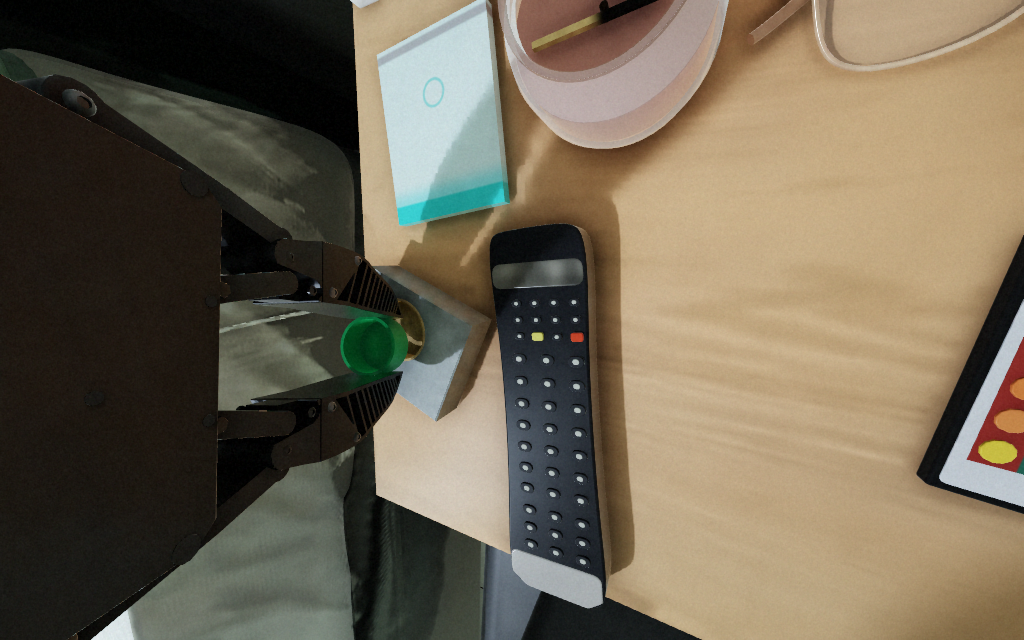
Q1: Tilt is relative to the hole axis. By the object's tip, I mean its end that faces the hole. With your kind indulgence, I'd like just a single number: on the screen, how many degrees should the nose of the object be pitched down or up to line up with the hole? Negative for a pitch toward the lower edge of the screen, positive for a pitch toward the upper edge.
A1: +7.5°
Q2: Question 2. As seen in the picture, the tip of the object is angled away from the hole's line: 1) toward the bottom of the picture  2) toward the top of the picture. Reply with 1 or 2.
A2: 1
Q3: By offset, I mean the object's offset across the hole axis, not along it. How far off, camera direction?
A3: 8.5 mm too far from the camera.
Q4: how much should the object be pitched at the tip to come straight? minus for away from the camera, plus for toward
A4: +17.2°
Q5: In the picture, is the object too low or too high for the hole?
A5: It's too low in the picture.
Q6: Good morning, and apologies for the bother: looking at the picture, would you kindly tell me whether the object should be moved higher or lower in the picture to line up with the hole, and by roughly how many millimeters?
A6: Higher, by 5.6 mm
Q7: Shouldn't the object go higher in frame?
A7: Yes
